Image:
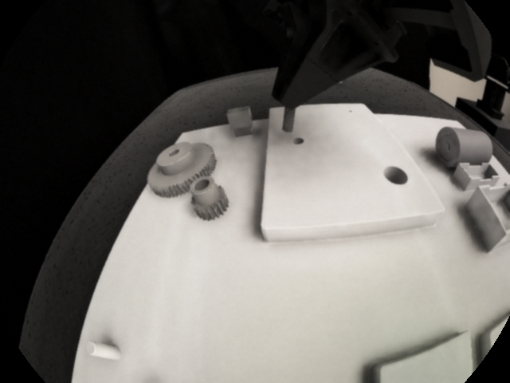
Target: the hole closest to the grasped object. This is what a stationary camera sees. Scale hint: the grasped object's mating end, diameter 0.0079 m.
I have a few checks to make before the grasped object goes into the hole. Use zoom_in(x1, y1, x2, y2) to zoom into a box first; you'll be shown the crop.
zoom_in(240, 50, 340, 150)
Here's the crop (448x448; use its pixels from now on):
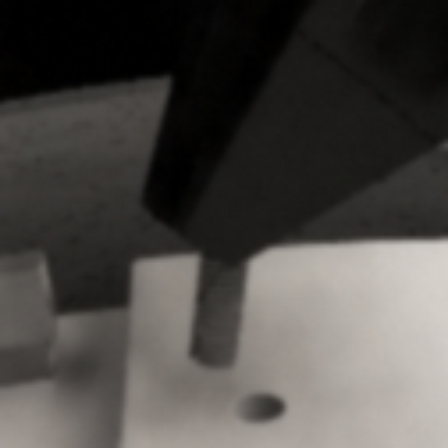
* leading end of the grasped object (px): [212, 359]
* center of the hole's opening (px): [257, 406]
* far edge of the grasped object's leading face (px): [211, 351]
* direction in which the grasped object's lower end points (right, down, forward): [-0.04, 0.76, 0.64]
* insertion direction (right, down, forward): [0.18, 0.70, 0.69]
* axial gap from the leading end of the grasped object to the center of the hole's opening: 7 mm
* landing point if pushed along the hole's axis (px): [215, 398]
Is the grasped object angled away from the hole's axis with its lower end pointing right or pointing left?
left
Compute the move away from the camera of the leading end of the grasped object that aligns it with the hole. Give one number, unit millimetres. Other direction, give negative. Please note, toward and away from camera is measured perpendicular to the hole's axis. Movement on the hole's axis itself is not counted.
-4
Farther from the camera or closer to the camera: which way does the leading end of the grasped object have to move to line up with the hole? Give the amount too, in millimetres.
4 mm closer
